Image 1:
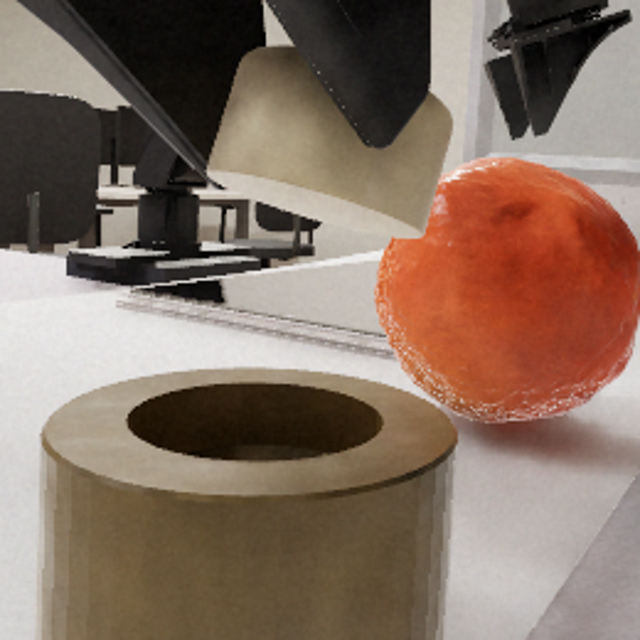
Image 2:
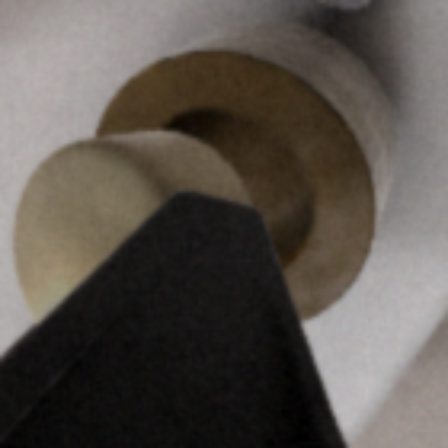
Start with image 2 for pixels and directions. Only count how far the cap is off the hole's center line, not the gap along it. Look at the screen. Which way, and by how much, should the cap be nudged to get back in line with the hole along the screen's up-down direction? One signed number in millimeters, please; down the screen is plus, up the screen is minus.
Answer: +6.8 mm
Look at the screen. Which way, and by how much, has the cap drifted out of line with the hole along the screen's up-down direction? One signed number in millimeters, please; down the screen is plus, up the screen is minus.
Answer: -6.8 mm
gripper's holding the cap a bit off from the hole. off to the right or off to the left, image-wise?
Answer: to the right
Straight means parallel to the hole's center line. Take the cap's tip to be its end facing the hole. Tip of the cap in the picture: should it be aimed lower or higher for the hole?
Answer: higher
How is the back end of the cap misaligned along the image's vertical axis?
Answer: Tilted up
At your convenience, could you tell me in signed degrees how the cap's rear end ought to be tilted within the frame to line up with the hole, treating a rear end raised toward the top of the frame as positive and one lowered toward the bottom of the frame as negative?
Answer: -12°
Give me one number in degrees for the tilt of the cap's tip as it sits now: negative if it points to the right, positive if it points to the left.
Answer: -11°
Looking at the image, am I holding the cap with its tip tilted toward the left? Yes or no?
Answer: No
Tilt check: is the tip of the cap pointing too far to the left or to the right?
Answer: right
